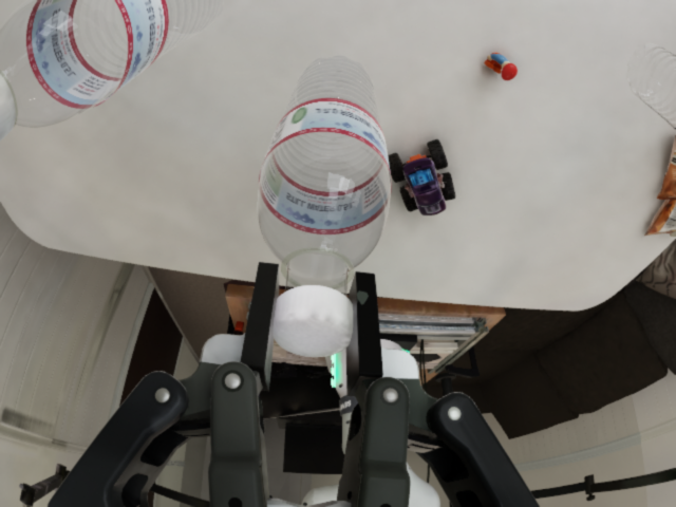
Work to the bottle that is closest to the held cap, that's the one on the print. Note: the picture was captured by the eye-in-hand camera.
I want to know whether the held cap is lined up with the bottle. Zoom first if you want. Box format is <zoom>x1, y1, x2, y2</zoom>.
<zoom>250, 260, 390, 400</zoom>
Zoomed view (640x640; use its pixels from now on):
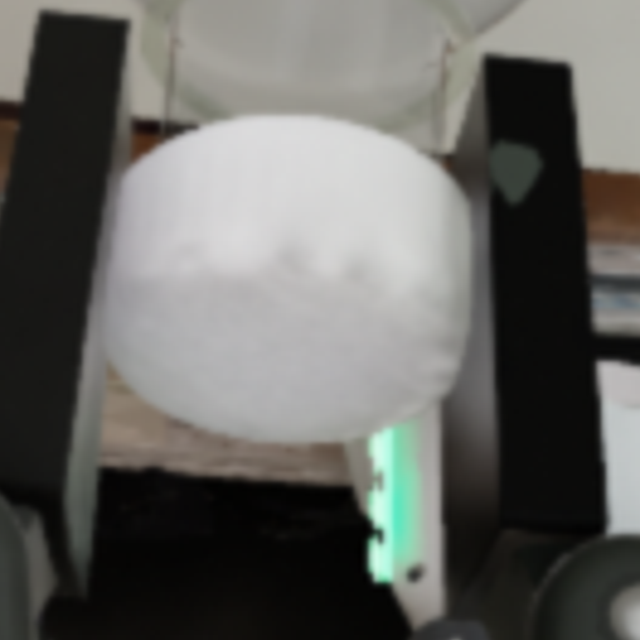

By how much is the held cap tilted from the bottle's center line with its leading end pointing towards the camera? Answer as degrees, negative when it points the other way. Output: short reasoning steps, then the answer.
If it were straight, the held cap would be seen about 62° from end-on
It's seen about 52° from end-on
Its back end leans 62 - 52 = 10° towards the camera, so its leading end points away from the camera
So: -10

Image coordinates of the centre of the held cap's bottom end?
[291, 234]

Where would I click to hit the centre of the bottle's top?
[300, 160]

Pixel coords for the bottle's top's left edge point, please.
[156, 149]

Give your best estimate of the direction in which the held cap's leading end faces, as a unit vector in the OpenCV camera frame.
[-0.01, -0.67, 0.75]

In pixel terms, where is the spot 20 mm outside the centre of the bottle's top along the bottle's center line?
[285, 396]

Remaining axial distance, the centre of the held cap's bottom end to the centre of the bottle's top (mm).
5.8 mm

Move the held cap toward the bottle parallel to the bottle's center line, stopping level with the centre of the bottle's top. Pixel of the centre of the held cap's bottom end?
[296, 170]
